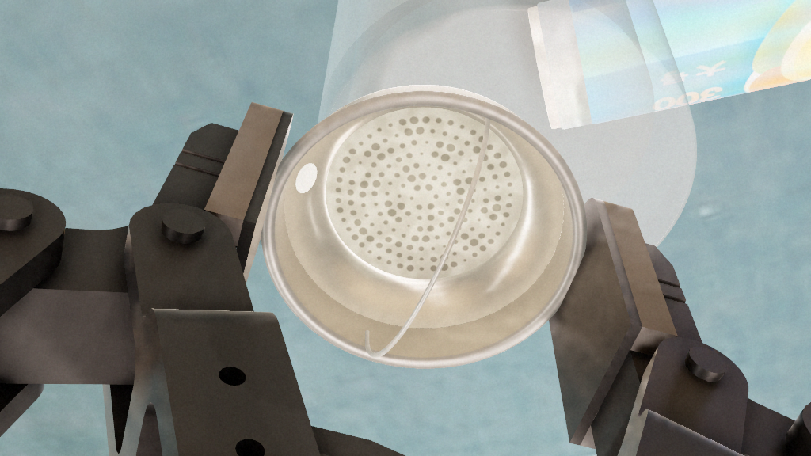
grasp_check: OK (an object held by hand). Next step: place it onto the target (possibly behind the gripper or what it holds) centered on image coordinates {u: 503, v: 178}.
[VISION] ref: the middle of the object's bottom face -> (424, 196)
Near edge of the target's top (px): (503, 4)
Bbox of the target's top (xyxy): [314, 7, 695, 313]
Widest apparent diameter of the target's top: 384 px
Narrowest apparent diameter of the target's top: 306 px
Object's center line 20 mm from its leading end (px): (422, 260)
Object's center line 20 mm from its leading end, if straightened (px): (422, 276)
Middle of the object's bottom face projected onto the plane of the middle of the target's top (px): (424, 180)
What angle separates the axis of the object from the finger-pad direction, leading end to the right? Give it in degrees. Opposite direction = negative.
-1
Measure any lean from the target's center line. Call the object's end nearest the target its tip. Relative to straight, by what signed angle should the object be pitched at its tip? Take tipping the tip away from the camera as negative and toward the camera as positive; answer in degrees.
+8°
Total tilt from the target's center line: 9 degrees
